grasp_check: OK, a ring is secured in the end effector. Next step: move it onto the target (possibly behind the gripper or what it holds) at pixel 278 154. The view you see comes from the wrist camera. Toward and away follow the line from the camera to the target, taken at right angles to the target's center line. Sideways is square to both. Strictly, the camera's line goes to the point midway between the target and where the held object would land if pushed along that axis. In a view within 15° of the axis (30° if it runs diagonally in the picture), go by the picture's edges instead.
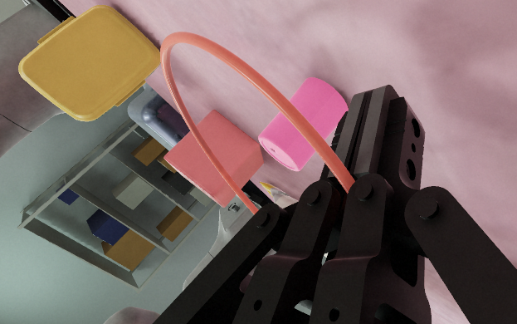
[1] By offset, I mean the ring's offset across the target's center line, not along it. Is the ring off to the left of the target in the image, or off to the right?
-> It's off to the right.

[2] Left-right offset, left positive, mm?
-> -4.5 mm

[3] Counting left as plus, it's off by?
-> -4.5 mm

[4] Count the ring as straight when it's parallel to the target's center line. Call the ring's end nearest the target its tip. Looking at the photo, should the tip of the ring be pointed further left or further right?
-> It should be pointed further left.

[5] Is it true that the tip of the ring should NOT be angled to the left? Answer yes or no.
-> no

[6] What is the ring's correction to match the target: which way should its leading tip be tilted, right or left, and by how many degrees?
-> Left, 10 degrees

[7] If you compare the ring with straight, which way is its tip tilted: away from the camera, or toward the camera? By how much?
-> Away from the camera, 5 degrees

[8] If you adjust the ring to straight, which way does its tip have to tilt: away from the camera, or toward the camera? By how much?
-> Toward the camera, 5 degrees

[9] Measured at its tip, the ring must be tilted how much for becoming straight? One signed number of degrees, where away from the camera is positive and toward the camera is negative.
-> -5°

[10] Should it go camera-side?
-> No.
